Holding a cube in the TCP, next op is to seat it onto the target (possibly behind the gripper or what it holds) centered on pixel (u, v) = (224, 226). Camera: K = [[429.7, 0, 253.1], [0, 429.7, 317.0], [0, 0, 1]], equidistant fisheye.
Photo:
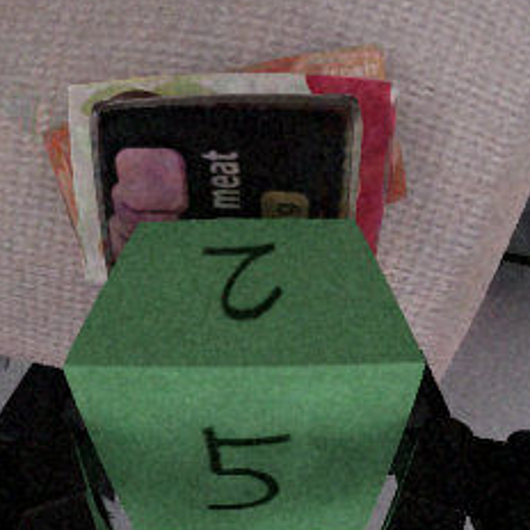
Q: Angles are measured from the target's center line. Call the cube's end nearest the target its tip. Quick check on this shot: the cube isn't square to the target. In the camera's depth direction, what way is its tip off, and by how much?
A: Toward the camera, 5°
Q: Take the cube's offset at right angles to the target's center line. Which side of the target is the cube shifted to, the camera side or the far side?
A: The far side, 27.2 mm.
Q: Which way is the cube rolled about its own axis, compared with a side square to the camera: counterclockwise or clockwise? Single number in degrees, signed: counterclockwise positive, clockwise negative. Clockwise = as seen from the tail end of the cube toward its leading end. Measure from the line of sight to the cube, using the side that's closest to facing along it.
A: 2
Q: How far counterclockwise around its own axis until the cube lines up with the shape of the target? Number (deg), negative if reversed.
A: -1
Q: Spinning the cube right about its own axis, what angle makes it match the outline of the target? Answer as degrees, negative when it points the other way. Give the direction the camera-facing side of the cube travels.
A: 1
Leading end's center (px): (248, 309)
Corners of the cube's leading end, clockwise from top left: (138, 221), (355, 218), (335, 378), (165, 380)
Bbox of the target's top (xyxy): [86, 114, 362, 325]
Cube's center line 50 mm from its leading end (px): (247, 416)
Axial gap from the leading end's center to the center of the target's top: 6.3 mm
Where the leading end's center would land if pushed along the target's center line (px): (248, 300)
